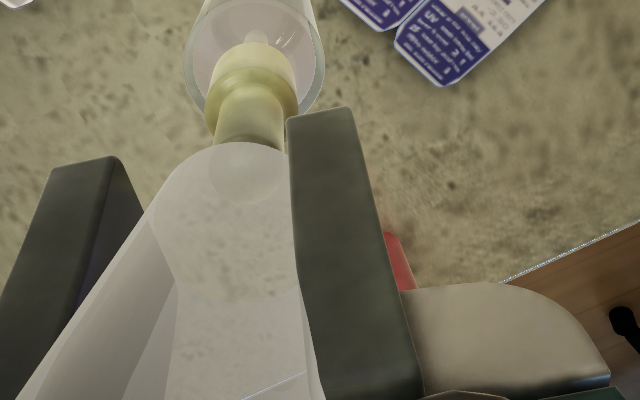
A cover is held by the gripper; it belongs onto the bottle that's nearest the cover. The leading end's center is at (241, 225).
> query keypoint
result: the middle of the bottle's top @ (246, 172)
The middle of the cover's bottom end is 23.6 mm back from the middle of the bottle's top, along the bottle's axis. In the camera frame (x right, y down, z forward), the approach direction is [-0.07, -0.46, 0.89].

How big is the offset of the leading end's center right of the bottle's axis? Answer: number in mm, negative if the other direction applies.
-0.3
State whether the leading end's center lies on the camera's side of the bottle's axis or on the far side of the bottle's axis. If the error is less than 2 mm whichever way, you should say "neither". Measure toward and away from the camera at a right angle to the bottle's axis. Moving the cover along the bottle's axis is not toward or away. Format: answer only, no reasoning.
Camera's side
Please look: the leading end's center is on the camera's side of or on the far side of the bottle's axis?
Camera's side
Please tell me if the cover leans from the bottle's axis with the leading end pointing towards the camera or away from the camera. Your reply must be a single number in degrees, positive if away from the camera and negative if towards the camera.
+7.9
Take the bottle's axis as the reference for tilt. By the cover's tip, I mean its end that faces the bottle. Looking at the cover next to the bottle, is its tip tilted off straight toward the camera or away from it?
Its tip is tilted off away from the camera.
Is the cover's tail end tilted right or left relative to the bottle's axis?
Left
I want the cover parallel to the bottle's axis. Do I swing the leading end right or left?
Left
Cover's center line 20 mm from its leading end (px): (220, 302)
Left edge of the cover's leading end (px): (153, 218)
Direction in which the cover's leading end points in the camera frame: [-0.01, -0.33, 0.95]
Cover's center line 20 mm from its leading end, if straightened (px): (234, 328)
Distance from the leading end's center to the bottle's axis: 3.8 mm
